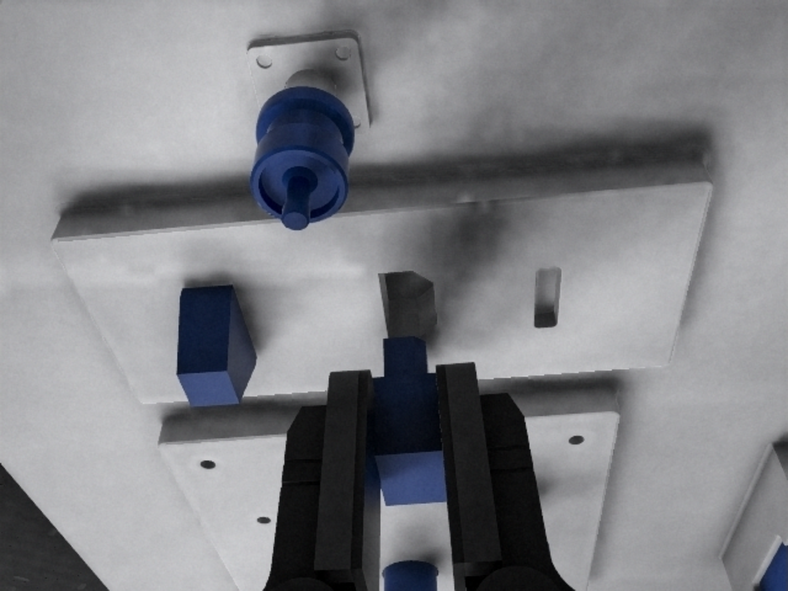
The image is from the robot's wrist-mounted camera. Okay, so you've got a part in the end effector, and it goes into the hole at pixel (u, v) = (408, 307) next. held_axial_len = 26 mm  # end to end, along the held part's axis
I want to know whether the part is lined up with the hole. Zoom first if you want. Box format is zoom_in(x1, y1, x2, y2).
zoom_in(200, 200, 540, 540)
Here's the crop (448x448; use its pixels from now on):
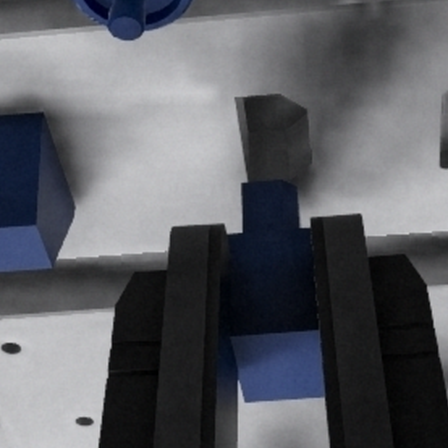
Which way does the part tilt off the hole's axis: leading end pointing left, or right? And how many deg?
1° left
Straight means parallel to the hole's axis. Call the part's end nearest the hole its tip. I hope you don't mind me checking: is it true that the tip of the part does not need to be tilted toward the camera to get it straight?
Yes
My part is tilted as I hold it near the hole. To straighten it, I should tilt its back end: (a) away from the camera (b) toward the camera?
b
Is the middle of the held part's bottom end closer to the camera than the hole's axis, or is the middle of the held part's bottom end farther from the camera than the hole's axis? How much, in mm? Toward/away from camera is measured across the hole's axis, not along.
10.4 mm farther
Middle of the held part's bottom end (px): (273, 211)
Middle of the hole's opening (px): (274, 141)
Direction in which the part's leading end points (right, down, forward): [-0.03, -0.78, 0.63]
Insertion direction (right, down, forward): [-0.01, -0.71, 0.70]
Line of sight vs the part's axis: 56°
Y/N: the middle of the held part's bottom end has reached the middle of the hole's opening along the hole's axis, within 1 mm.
No
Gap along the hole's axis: 4.9 mm
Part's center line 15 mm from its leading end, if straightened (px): (276, 292)
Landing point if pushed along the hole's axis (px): (272, 187)
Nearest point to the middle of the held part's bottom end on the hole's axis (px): (275, 165)
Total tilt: 6°
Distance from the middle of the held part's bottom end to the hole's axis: 10.4 mm
